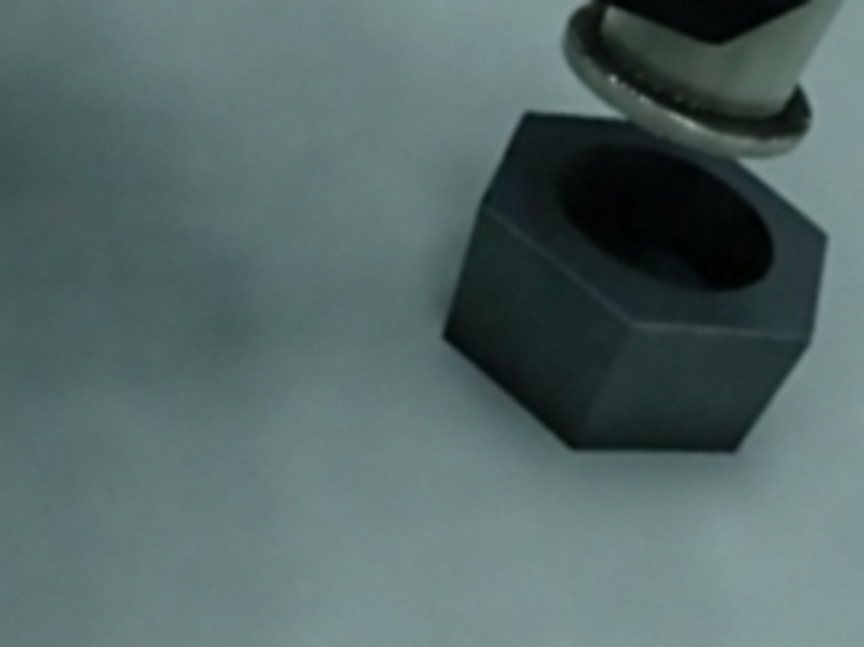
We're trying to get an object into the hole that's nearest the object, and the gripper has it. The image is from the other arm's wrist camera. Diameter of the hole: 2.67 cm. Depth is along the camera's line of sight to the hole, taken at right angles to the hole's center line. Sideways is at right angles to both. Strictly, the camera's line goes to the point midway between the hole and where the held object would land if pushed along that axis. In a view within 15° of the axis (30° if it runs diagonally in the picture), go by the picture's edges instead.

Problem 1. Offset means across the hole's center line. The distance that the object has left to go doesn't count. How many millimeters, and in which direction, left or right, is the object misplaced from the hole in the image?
4 mm, left
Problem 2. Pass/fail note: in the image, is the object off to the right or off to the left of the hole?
Off to the left
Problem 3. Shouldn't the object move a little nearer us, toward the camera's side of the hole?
No
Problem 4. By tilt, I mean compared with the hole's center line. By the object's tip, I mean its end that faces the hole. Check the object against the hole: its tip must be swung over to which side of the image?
Right
